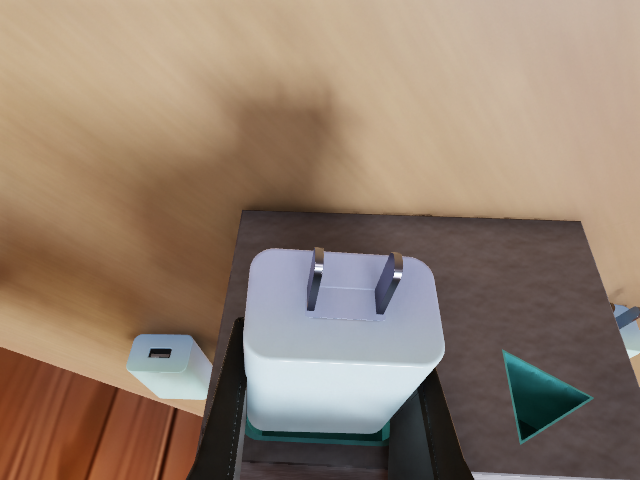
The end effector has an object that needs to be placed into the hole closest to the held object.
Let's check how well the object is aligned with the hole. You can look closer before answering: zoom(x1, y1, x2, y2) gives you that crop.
zoom(130, 140, 470, 480)
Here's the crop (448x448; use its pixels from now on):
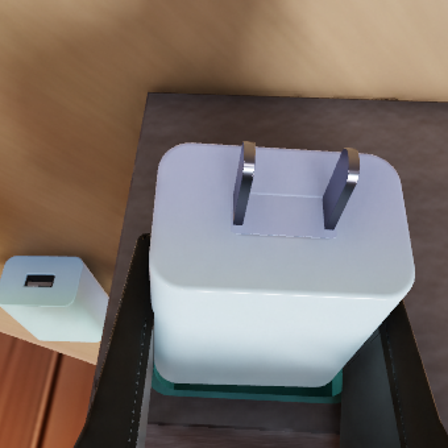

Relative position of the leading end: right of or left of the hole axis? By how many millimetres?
1.3 mm left

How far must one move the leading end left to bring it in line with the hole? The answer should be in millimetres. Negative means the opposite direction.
-1.3

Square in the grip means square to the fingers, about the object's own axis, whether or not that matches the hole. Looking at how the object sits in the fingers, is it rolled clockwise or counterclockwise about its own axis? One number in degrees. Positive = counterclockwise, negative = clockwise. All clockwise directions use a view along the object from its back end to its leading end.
-0.9

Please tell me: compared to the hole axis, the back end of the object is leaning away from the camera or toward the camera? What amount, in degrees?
0.5° toward

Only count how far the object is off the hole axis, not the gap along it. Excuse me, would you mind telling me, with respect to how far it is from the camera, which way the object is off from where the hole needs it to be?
Too near the camera

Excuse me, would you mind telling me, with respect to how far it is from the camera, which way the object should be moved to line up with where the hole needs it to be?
Farther from the camera

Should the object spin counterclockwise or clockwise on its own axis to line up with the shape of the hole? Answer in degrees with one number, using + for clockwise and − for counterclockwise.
2.8

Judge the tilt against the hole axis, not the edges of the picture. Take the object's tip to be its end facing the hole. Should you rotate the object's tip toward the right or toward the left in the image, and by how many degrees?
Toward the right, 6.8°

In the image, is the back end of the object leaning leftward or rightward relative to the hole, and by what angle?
Rightward, 6.8°

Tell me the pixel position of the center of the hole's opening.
(253, 323)

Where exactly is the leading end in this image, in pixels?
(246, 325)

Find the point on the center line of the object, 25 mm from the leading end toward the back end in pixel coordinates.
(262, 278)

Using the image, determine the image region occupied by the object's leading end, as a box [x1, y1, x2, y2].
[152, 268, 338, 388]

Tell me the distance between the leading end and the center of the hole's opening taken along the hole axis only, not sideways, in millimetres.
10.1

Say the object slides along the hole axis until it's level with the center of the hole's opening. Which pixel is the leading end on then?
(247, 341)

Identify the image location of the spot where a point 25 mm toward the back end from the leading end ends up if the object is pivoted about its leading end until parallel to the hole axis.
(245, 276)
